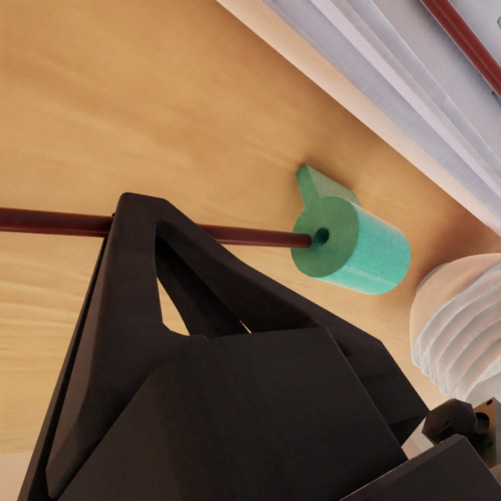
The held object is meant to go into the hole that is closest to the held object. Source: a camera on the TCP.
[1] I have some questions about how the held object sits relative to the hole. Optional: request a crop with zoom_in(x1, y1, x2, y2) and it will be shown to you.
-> zoom_in(230, 170, 340, 280)
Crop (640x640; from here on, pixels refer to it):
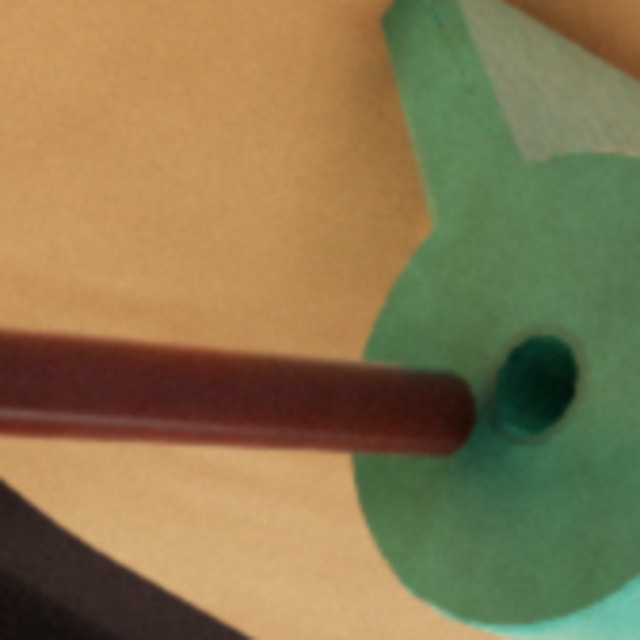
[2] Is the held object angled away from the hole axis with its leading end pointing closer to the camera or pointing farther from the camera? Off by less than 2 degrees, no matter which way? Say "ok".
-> Farther
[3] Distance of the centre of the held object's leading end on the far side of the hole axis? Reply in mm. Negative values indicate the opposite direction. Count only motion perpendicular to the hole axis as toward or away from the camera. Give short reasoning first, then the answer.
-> Leading end at [440, 413], hole at [535, 384]
Gap along the axis ≈ 1.8 mm
Pushed straight in, it lands at [456, 419]
Its miss has a component of 59.0 px farther from the camera
Scale that way ≈ 10.48 px/mm
Offset = 59.0 / 10.48 = 5.6 mm
=> 5.6
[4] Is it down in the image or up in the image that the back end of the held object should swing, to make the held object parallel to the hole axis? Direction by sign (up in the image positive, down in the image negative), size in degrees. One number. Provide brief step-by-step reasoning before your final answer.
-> Leading end at [440, 413]
30 mm back along its center line: [142, 391]
If it were straight, that would be at [139, 294]
The difference has a component of 87.7 px down in the image
At about 15.77 px/mm, that's 87.7 / 15.77 = 5.6 mm
Its back end leans asin(5.6 / 30) = 11° that way, so its leading end points up in the image
=> 11
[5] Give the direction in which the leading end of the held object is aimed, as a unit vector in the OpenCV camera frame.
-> [0.73, 0.03, 0.69]
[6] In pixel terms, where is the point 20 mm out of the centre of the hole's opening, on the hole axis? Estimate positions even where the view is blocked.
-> [347, 305]
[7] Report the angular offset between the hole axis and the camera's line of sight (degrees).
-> 41 degrees
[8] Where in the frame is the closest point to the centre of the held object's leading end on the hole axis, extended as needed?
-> [519, 378]
